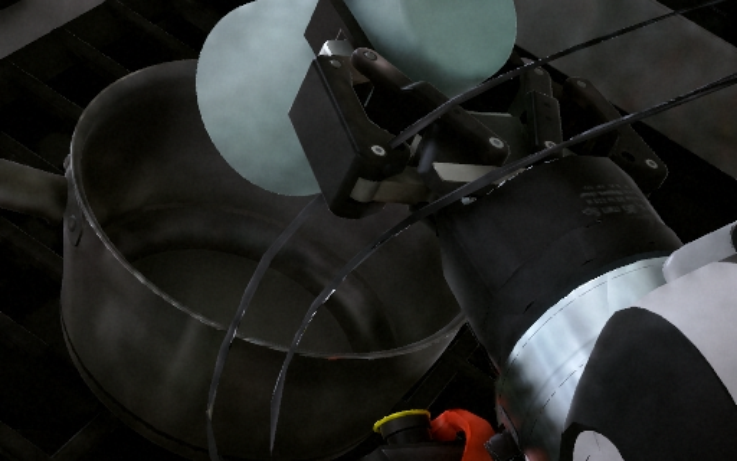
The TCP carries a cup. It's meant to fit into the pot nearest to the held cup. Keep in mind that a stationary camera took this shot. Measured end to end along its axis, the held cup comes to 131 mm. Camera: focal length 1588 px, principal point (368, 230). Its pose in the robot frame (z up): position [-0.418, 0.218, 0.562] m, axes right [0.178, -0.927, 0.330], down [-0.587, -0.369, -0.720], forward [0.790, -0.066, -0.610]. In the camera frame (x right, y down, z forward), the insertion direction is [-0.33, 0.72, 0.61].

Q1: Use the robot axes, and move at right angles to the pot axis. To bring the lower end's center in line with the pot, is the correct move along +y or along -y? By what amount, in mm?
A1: -y, 16.8 mm
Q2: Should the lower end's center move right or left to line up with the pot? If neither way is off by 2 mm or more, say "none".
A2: right
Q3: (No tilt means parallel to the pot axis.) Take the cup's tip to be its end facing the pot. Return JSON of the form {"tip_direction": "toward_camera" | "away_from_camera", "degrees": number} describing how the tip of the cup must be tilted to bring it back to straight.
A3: {"tip_direction": "toward_camera", "degrees": 28}
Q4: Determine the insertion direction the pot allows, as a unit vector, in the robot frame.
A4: [0.00, 0.00, -1.00]
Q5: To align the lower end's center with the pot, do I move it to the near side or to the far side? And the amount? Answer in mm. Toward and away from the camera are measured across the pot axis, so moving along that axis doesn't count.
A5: near side, 27.4 mm
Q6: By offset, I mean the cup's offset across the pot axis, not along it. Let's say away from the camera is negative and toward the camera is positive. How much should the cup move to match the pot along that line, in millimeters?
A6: +27.4 mm
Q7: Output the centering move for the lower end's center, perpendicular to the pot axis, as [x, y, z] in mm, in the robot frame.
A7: [-27.4, -16.8, 0.0]
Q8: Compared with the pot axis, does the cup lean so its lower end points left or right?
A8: left
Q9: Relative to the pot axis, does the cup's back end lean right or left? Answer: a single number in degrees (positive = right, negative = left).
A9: +23
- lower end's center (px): (285, 98)
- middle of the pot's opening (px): (288, 195)
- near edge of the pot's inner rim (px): (236, 330)
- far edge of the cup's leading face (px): (333, 29)
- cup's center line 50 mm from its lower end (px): (346, 67)
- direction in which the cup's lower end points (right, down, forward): [-0.55, 0.19, 0.81]
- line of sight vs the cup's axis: 35°
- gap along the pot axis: 28.7 mm
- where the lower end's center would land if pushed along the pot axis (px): (266, 147)
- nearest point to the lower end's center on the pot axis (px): (308, 146)
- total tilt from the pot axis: 35°
